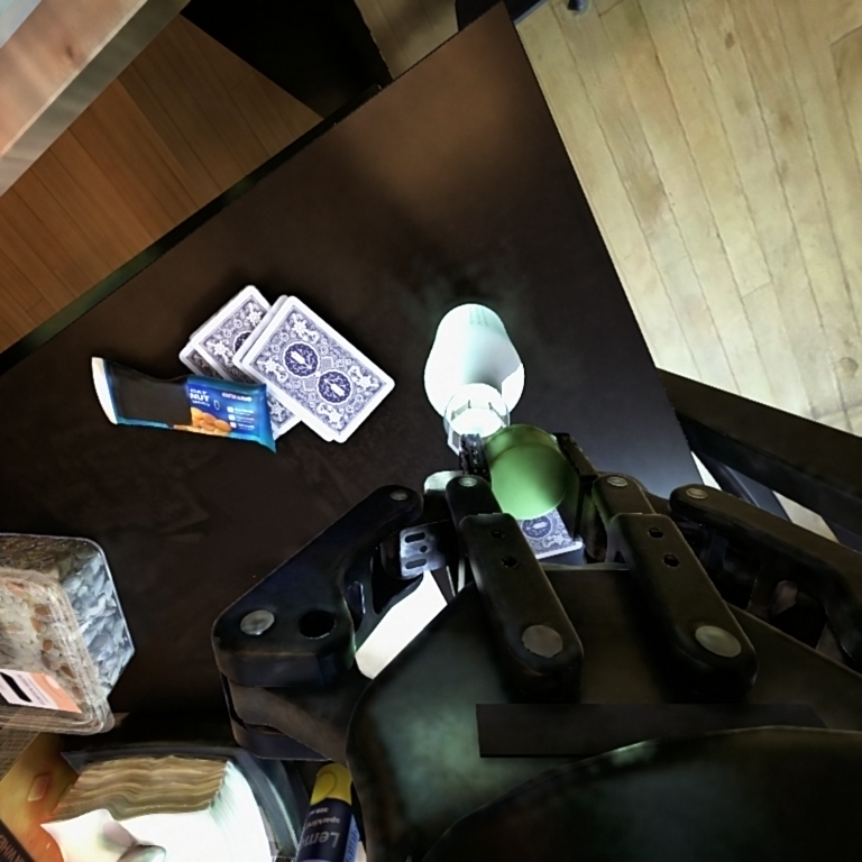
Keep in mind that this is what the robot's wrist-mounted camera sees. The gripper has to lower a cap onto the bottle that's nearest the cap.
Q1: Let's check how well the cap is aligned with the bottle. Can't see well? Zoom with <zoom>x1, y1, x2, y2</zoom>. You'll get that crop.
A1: <zoom>380, 350, 630, 600</zoom>
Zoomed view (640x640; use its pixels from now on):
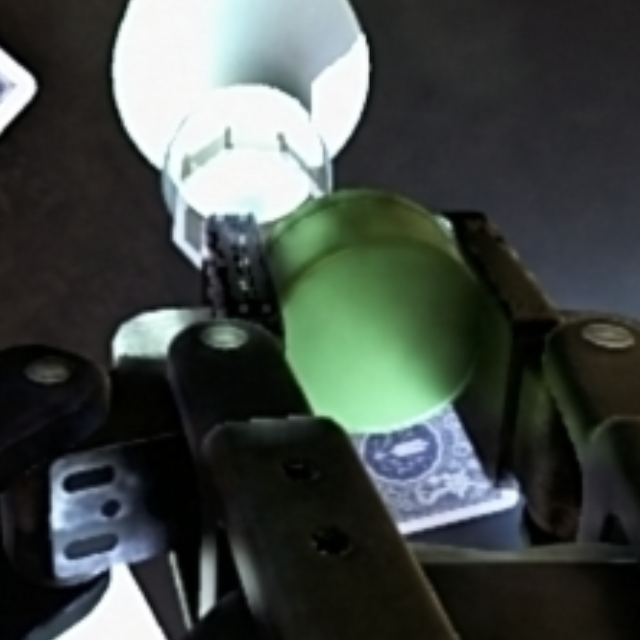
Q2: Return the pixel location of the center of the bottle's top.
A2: [249, 218]
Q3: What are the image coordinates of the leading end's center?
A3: [354, 284]
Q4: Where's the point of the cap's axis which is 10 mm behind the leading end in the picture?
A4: [367, 318]
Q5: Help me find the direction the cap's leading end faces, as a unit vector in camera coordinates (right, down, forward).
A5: [0.00, -0.37, 0.93]
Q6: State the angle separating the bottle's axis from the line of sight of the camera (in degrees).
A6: 25
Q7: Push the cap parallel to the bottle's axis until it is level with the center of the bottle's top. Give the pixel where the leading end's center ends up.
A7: [345, 246]
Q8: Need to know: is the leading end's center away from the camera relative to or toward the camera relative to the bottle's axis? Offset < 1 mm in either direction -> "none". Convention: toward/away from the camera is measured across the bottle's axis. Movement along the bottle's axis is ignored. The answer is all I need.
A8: Away
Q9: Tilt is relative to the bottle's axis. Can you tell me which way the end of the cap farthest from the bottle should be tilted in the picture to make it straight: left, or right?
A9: Left
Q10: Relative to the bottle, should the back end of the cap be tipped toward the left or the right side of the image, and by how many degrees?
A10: Toward the left side, 4 degrees
